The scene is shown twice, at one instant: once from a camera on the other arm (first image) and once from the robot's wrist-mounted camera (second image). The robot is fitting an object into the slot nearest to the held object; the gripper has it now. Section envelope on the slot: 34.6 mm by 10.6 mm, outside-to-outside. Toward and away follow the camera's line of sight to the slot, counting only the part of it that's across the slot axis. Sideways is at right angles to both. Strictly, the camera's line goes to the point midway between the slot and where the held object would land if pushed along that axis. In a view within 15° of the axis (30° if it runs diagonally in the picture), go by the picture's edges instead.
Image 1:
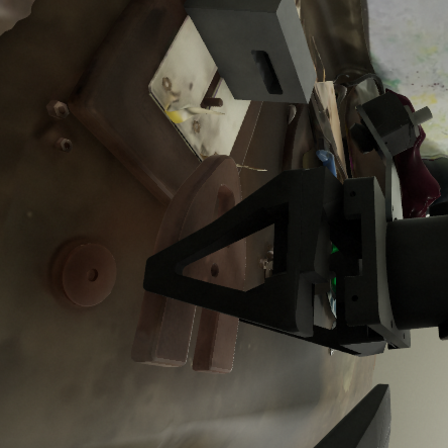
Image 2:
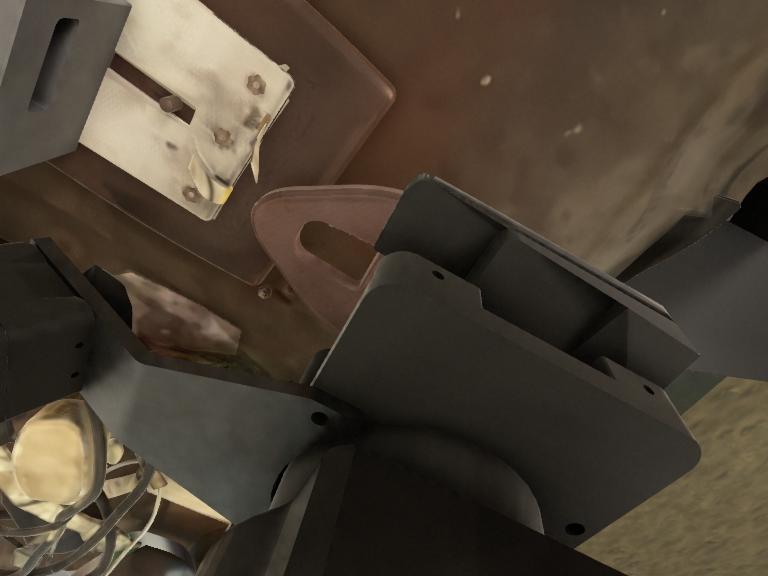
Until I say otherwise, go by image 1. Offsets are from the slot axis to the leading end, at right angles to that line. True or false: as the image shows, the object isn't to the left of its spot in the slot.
False

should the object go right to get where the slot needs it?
yes

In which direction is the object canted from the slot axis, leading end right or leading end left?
left

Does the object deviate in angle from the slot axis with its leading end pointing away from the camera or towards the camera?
towards

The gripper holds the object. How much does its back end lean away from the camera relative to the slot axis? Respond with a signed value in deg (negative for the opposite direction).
5

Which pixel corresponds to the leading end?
[225, 157]

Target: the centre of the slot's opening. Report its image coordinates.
[267, 73]

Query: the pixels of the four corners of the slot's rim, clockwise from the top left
[249, 49], [266, 50], [284, 94], [268, 93]

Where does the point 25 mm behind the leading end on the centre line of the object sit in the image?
[218, 196]

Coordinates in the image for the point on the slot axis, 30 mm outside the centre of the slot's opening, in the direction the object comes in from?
[255, 105]

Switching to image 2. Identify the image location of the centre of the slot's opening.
[52, 67]

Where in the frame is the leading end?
[254, 206]

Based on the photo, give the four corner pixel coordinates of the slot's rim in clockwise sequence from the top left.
[58, 17], [80, 19], [48, 109], [25, 113]

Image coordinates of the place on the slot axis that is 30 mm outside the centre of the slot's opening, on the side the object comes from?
[140, 127]

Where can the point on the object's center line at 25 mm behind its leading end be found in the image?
[311, 236]

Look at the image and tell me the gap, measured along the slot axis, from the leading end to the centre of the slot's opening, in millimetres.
75.6

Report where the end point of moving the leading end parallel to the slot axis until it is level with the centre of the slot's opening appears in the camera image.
[58, 72]

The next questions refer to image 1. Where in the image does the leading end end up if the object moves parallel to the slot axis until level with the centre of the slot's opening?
[260, 70]

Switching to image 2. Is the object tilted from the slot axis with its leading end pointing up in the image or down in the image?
down

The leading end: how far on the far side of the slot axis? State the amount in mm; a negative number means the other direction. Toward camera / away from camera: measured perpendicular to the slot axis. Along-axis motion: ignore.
4.5
